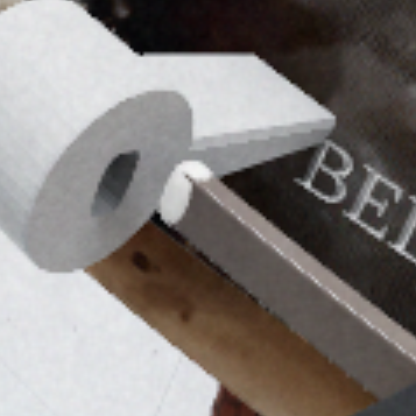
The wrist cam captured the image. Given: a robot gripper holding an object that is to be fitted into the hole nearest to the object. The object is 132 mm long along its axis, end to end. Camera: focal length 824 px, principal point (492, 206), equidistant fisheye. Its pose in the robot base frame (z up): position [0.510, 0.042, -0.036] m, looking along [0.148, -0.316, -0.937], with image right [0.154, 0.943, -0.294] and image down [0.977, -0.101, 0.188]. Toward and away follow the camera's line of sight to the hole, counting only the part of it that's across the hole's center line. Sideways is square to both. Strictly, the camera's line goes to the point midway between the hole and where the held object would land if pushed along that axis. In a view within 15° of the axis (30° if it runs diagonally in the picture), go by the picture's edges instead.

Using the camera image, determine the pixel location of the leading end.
(174, 185)

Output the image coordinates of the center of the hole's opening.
(114, 184)

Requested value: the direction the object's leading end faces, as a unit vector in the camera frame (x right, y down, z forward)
[-0.80, -0.58, 0.16]

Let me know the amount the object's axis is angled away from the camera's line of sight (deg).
62 degrees

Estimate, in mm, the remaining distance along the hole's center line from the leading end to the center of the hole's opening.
8.5 mm

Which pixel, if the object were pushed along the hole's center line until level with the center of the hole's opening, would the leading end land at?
(133, 149)

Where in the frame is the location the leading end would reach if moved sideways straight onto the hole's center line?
(154, 221)

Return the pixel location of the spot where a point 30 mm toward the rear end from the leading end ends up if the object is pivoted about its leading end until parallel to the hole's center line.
(340, 325)

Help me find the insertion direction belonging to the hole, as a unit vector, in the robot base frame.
[-0.68, -0.73, 0.00]

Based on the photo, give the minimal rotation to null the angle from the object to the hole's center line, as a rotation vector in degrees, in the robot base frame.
[-1, 1, -1]

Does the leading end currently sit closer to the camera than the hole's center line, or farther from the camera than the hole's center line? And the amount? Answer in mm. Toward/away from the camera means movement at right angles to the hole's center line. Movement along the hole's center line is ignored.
closer, 2.5 mm

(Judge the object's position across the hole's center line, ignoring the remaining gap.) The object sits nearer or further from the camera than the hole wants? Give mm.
Nearer, 2.5 mm.
